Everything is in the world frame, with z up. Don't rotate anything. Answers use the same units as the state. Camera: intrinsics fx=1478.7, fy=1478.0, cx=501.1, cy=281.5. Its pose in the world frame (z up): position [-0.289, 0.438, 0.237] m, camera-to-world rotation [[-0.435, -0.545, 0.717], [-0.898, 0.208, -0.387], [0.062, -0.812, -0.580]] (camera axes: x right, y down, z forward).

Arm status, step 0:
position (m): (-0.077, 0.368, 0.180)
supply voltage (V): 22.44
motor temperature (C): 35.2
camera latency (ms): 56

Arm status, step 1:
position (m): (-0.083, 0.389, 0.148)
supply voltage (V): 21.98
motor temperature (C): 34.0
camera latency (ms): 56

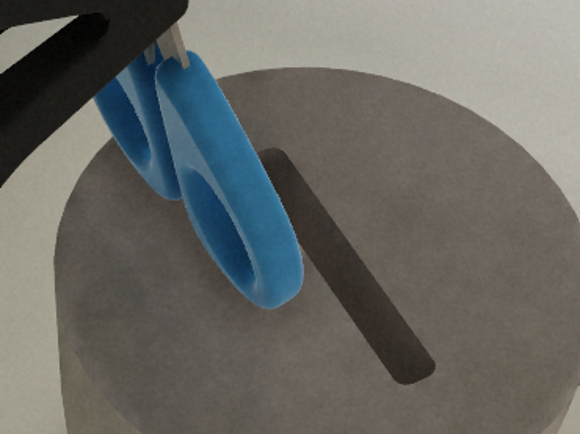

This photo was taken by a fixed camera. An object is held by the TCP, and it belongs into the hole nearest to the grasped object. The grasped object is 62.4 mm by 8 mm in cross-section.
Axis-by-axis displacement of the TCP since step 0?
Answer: (-0.006, 0.021, -0.032)
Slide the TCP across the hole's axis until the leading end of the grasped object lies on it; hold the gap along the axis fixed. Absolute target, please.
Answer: (-0.090, 0.363, 0.146)
